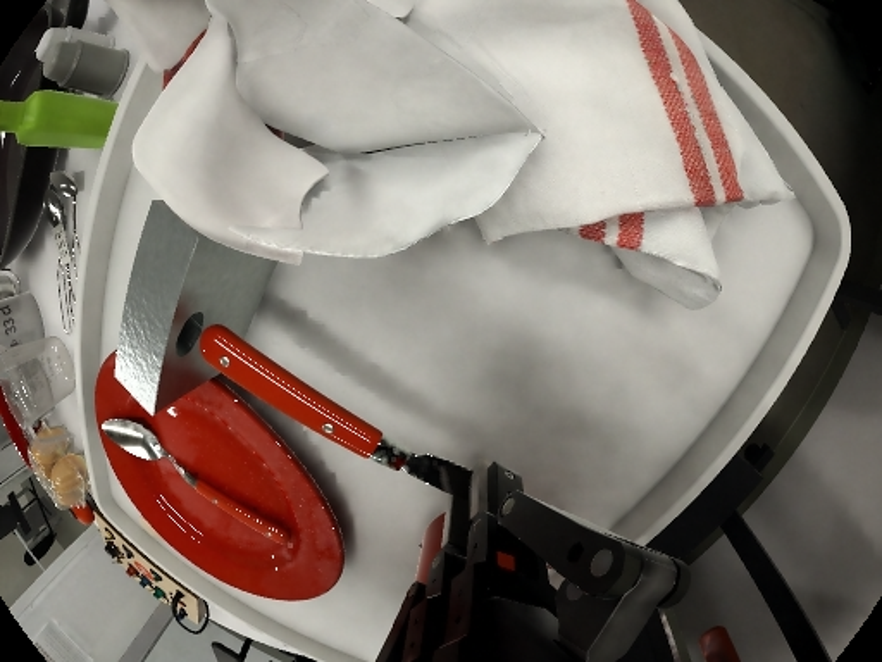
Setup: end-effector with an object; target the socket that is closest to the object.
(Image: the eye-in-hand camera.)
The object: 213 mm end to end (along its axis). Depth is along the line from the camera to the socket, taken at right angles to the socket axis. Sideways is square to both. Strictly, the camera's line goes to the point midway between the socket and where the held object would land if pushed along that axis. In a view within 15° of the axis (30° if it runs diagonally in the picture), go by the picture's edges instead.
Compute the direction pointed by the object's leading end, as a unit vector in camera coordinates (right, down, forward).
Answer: [-0.83, -0.53, -0.16]

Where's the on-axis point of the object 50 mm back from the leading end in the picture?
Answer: x=296, y=399

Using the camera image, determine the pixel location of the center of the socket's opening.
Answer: x=189, y=334

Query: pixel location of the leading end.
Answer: x=202, y=334

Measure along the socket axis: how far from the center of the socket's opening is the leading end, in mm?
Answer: 5.3 mm

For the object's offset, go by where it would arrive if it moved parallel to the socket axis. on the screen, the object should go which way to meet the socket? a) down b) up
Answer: a

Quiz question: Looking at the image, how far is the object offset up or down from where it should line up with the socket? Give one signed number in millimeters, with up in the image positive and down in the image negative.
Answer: +3.8 mm

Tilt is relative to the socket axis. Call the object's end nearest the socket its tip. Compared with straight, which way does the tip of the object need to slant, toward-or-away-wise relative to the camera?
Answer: Away from the camera

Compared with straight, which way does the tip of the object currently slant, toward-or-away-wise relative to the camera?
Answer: Toward the camera

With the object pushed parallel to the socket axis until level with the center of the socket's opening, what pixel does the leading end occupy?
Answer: x=194, y=327

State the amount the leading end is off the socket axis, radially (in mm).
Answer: 3.8 mm

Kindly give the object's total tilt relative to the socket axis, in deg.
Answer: 5 degrees
